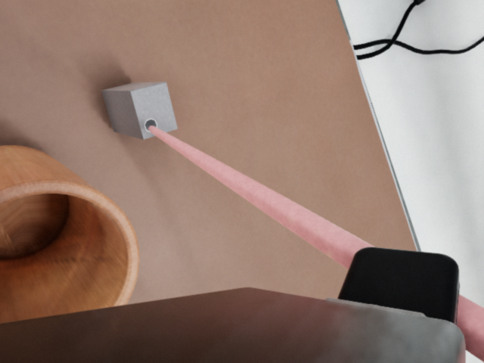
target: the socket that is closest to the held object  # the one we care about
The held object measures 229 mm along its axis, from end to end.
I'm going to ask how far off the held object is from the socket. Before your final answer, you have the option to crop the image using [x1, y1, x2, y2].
[100, 70, 200, 170]
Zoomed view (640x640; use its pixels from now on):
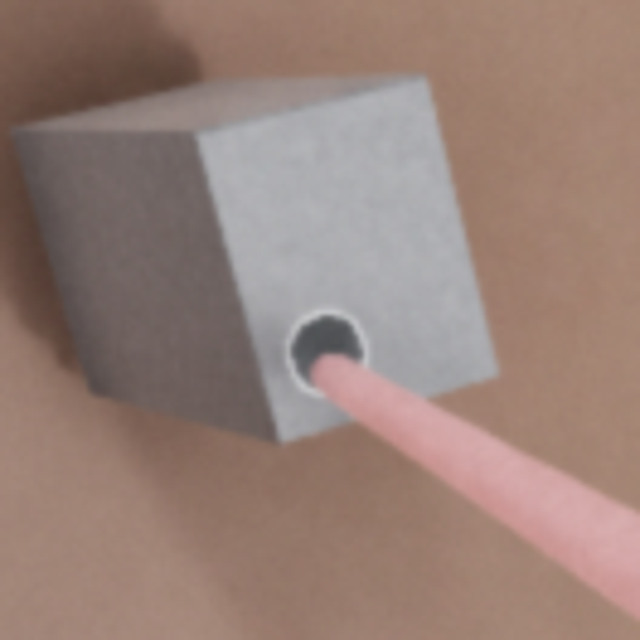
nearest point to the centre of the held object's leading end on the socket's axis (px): (331, 354)
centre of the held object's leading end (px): (325, 370)
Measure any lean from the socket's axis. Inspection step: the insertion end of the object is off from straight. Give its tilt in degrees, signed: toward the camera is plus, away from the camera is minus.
-4°
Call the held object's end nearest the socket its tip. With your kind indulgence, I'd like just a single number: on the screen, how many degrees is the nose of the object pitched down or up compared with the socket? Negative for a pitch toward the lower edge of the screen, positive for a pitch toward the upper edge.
+7°
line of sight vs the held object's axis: 20°
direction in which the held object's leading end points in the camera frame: [-0.48, -0.29, 0.83]
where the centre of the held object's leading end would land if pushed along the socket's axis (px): (322, 370)
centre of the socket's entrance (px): (327, 353)
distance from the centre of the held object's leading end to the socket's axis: 1.7 mm
